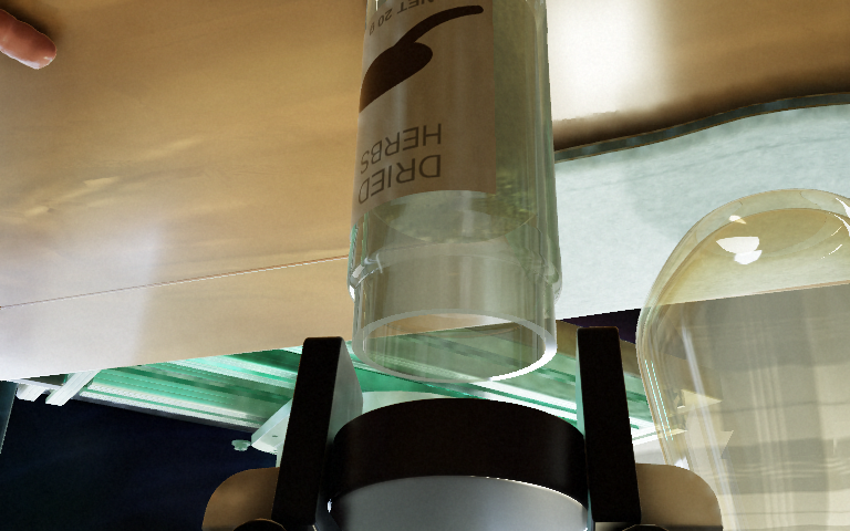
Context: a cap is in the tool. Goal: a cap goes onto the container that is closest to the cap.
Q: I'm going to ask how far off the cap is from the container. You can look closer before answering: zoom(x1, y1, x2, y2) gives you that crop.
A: zoom(280, 131, 680, 531)
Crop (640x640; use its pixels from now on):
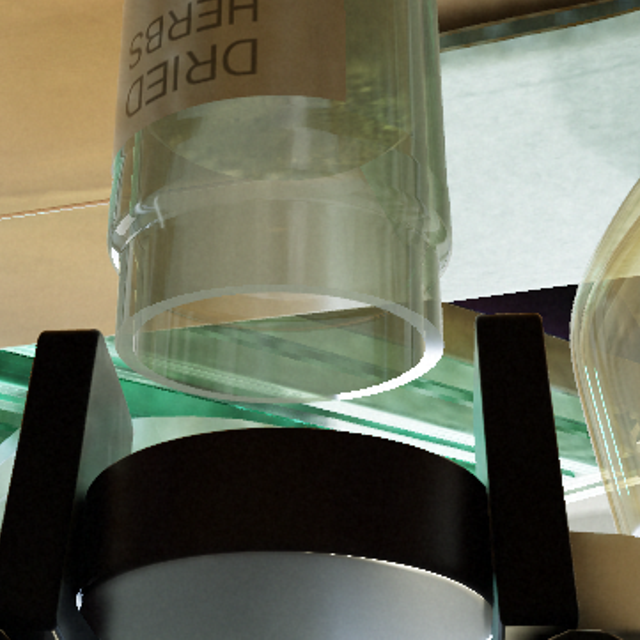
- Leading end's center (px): (288, 513)
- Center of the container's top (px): (278, 350)
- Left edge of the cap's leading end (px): (86, 509)
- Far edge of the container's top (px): (278, 404)
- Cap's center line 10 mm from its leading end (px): (287, 605)
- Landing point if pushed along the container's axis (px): (289, 340)
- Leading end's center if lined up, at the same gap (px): (277, 521)
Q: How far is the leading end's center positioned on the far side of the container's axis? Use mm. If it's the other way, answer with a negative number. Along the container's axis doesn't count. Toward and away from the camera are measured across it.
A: -3.3
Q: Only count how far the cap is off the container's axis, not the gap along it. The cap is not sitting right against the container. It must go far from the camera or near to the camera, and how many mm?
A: Far from the camera, by 3.3 mm.
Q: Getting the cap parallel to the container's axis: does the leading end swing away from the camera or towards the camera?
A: Towards
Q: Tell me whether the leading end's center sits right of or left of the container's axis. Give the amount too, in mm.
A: Right, 1.3 mm
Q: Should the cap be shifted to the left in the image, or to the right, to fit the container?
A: It should be shifted to the left.
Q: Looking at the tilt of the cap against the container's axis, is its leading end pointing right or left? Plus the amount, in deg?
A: 0 degrees
